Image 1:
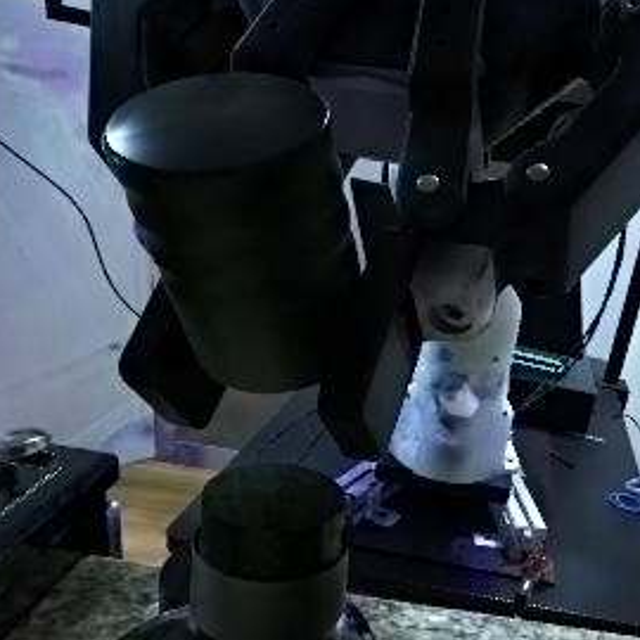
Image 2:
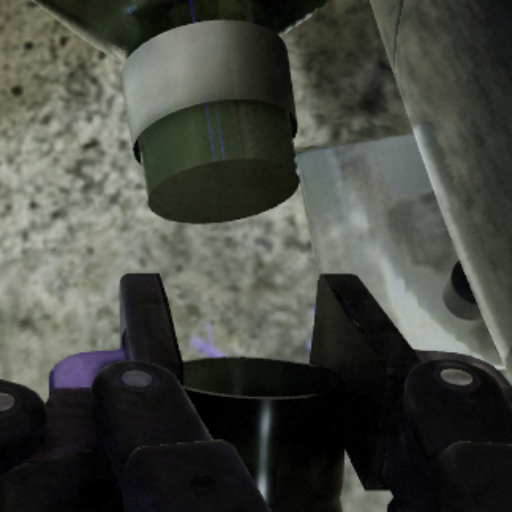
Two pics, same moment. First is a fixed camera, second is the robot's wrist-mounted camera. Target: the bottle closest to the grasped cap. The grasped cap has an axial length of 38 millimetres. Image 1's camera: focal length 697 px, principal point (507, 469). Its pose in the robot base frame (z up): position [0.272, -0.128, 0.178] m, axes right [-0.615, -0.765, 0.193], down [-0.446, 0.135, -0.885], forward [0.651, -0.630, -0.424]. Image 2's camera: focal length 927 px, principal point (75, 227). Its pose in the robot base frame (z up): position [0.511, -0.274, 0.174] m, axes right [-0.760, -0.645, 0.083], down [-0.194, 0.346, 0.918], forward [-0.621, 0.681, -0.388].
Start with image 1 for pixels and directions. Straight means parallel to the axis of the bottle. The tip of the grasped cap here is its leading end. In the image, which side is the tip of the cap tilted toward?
Right
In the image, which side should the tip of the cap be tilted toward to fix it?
Left
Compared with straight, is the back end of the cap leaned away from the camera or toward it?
Toward the camera
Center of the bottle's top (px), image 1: (276, 494)
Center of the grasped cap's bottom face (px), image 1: (284, 333)
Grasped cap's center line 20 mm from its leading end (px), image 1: (253, 233)
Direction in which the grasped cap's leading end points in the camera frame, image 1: [-0.01, 0.63, 0.78]
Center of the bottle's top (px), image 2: (223, 193)
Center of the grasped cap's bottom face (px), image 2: (251, 375)
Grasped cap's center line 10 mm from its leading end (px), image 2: (249, 434)
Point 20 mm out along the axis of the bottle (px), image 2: (240, 299)
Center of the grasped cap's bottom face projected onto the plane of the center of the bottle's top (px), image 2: (222, 194)
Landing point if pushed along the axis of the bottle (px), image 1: (274, 494)
